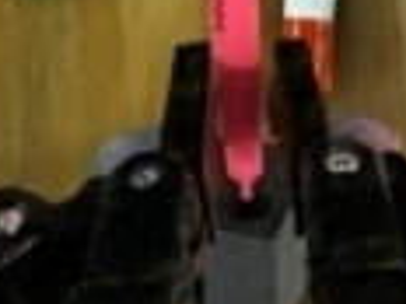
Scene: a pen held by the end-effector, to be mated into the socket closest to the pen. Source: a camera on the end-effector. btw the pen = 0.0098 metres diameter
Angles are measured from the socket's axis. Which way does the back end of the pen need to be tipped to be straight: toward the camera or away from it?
The back end needs to be tipped away from the camera.

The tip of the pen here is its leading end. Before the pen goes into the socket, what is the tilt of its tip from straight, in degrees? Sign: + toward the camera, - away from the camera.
-9°
